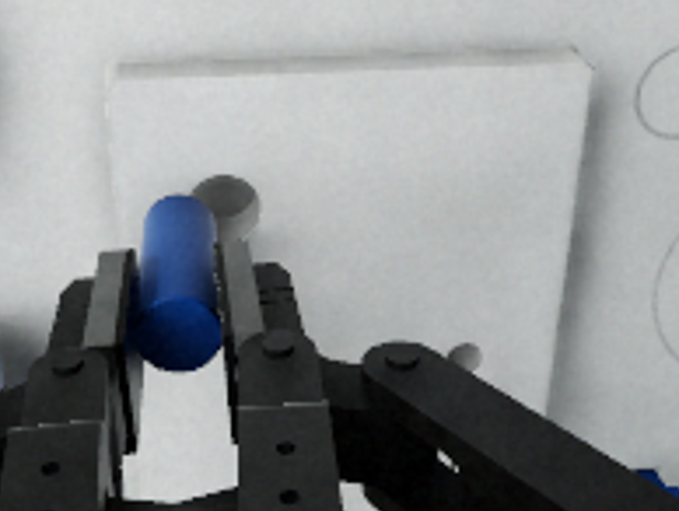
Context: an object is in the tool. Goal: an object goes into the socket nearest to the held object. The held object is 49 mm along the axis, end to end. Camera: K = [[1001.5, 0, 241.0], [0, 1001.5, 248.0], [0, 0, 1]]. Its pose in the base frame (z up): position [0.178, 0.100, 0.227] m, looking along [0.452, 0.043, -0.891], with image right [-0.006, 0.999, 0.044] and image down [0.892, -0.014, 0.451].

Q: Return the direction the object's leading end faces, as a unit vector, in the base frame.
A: [0.03, -0.01, -1.00]

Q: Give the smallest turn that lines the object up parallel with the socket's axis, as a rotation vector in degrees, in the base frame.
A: [1, 2, 0]

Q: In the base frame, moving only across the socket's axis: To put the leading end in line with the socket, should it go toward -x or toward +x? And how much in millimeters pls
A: 2.7 mm -x

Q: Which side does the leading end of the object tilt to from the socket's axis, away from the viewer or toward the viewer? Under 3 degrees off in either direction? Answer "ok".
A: ok

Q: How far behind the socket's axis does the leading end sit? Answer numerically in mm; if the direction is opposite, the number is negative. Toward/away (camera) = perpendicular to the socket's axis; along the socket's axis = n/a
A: 2.7
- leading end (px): [179, 226]
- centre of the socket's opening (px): [223, 209]
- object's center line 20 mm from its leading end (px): [179, 265]
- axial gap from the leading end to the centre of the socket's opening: 2.9 mm
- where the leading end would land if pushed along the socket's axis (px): [179, 221]
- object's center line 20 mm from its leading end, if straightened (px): [178, 268]
